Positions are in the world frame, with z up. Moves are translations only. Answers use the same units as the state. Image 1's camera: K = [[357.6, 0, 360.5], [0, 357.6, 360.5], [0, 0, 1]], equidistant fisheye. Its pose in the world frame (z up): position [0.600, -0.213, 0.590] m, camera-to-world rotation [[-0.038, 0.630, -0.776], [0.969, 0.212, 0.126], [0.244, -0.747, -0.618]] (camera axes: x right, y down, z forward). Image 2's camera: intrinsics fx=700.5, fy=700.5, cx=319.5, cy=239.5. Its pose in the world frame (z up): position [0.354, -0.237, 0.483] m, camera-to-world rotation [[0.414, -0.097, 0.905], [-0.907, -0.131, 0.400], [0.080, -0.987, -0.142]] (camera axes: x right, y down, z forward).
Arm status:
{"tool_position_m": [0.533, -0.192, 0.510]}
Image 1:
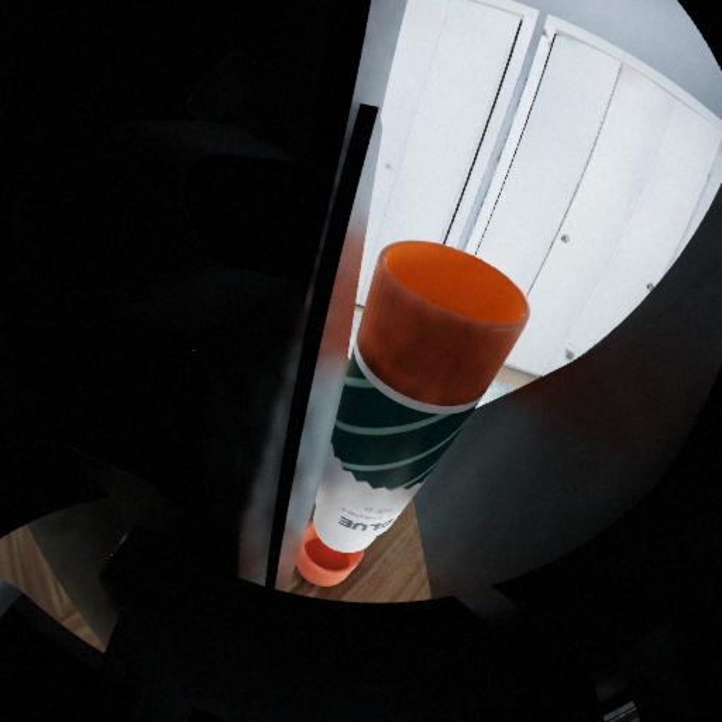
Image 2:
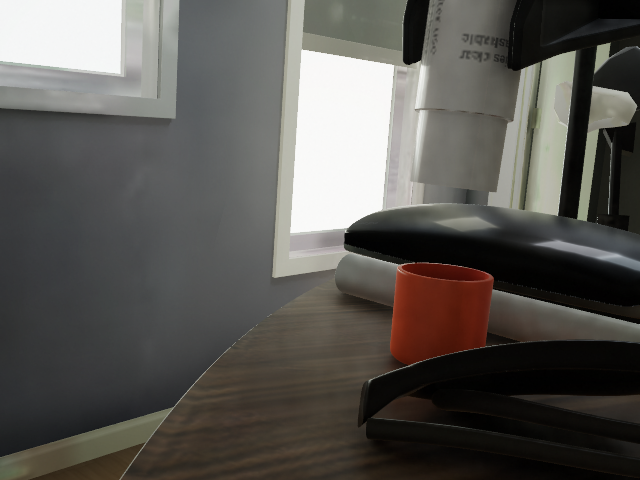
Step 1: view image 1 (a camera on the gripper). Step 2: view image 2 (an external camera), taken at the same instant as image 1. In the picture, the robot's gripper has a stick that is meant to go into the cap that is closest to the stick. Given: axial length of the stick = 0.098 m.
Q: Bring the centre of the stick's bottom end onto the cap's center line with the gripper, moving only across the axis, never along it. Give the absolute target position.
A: [0.533, -0.192, 0.510]
